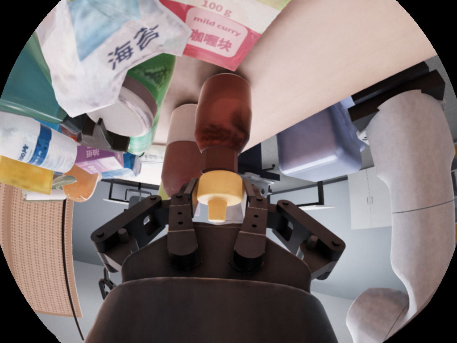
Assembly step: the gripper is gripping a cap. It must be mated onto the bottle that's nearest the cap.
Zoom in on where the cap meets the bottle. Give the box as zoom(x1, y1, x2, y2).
zoom(170, 150, 270, 250)
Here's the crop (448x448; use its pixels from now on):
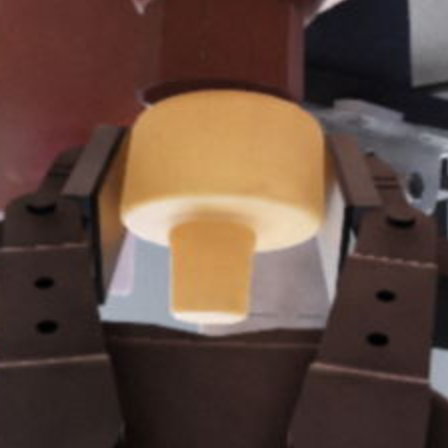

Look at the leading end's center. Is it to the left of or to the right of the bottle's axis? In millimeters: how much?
Right, 2.3 mm

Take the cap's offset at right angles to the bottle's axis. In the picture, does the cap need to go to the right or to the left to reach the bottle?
It needs to go to the left.

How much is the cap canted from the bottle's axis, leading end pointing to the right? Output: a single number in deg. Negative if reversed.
0

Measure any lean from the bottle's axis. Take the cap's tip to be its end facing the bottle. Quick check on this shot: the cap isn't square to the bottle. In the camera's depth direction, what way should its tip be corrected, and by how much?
Toward the camera, 12°

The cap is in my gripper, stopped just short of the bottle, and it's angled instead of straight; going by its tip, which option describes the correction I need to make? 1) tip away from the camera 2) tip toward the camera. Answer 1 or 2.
2
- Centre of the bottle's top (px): (218, 101)
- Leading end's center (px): (228, 131)
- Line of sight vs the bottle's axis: 75°
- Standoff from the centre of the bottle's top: 5.7 mm
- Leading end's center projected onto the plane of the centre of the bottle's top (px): (229, 105)
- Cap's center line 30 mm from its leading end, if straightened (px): (222, 274)
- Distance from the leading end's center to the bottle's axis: 3.5 mm
